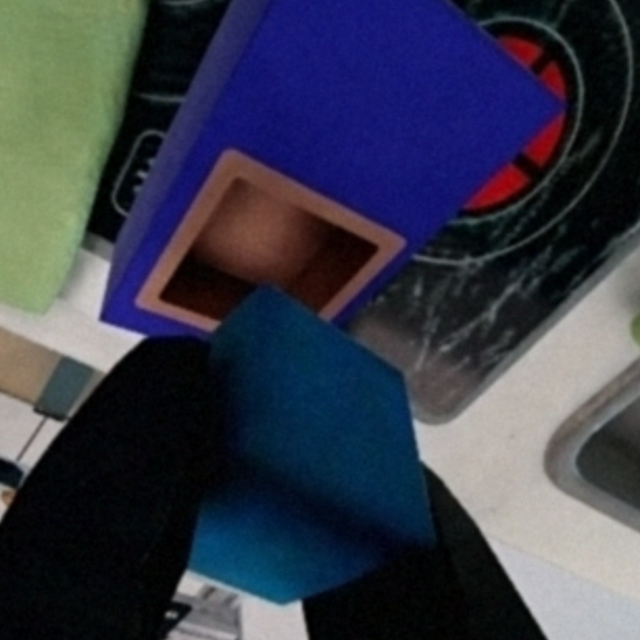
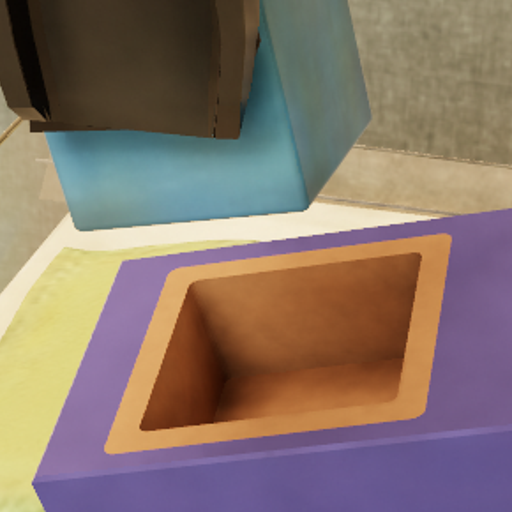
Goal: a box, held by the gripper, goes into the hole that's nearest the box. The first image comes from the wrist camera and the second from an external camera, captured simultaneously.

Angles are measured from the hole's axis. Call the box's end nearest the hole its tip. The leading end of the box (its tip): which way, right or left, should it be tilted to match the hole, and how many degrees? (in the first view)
Left, 8°

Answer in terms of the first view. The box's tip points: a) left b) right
b

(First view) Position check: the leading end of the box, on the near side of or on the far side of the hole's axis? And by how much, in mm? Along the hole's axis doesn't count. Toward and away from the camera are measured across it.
Far side, 0.3 mm

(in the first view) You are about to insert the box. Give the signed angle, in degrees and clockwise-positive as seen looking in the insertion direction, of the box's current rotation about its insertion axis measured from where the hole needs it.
+6°

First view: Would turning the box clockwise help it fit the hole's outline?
No.

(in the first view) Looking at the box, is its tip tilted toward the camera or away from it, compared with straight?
away
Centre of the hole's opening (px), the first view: (266, 274)
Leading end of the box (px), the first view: (279, 375)
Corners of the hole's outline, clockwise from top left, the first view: (235, 173), (382, 248), (287, 345), (156, 299)
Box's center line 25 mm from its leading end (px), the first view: (270, 514)
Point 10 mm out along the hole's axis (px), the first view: (269, 309)
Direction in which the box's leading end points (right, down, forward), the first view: [0.08, -0.67, 0.74]
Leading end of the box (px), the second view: (230, 175)
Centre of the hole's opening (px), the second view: (286, 337)
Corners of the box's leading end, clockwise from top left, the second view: (163, 142), (377, 120), (308, 215), (72, 235)
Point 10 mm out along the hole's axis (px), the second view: (265, 276)
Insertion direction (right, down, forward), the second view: [0.21, 0.76, 0.62]
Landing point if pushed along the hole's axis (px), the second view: (285, 340)
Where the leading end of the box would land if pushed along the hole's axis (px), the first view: (268, 275)

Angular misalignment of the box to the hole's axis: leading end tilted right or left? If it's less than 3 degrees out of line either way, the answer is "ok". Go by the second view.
Left

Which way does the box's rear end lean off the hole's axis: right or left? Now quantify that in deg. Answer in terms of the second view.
Right, 4 degrees
